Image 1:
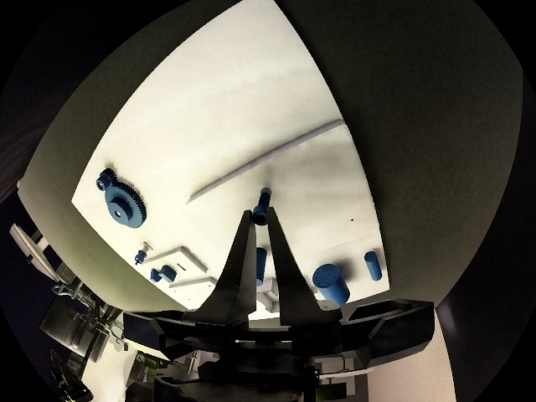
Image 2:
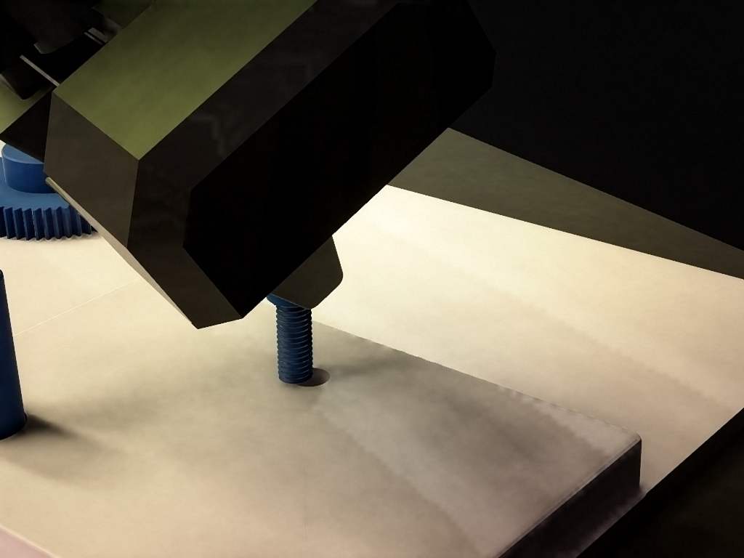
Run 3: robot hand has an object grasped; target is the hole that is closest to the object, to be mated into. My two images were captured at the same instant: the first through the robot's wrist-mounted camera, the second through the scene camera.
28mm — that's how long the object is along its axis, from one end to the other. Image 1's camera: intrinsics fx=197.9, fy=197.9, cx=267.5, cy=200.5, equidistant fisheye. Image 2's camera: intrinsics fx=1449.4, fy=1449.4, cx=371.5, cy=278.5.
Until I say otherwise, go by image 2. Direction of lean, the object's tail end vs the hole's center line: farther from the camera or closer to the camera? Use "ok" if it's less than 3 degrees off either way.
ok

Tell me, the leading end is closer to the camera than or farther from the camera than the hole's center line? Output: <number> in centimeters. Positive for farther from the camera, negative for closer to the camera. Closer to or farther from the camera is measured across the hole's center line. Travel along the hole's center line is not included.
0.0
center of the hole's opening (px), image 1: (266, 192)
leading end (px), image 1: (265, 196)
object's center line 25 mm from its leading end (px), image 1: (261, 215)
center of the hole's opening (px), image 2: (310, 376)
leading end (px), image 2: (295, 375)
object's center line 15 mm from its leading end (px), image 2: (294, 317)
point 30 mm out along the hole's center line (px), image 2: (303, 258)
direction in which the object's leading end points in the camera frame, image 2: [0.00, 0.91, 0.40]
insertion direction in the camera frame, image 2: [0.03, 0.91, 0.42]
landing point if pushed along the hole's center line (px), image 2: (295, 378)
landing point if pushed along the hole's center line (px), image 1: (265, 196)
